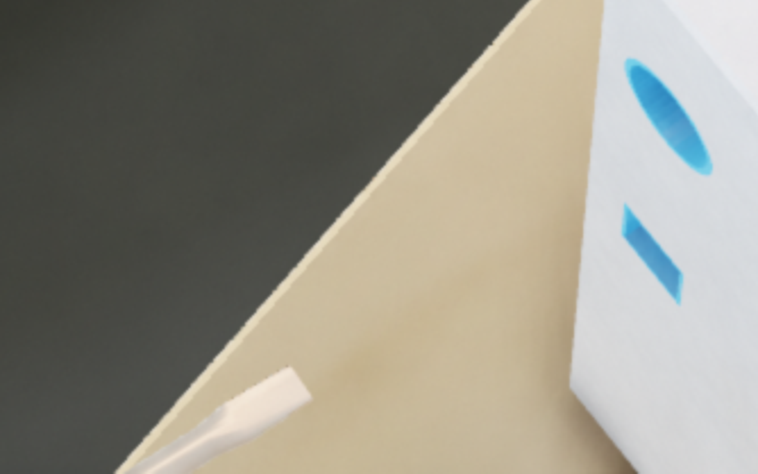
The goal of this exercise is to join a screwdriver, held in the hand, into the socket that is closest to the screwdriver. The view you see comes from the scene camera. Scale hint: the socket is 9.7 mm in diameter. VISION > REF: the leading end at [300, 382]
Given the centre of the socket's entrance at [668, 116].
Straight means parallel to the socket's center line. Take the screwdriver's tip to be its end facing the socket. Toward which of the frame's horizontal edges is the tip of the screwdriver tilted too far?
Toward the bottom edge
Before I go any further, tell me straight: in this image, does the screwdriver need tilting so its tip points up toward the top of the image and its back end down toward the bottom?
Yes
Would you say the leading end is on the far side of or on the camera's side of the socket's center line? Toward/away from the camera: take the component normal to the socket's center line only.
far side
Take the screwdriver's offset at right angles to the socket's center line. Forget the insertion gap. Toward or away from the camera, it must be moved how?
Toward the camera
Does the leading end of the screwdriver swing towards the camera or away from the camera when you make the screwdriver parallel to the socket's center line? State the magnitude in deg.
towards, 7°
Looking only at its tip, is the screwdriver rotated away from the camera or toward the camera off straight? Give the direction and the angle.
Away from the camera, 7°
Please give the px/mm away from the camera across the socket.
3.2
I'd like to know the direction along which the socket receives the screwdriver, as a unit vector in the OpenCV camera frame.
[0.80, -0.55, 0.24]
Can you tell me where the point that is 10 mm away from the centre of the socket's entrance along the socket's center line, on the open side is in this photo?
[566, 189]
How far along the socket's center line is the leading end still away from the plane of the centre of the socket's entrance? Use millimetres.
34.1 mm
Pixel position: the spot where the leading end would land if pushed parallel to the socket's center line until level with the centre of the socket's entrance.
[648, 134]
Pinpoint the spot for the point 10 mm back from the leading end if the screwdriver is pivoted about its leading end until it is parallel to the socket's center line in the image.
[196, 456]
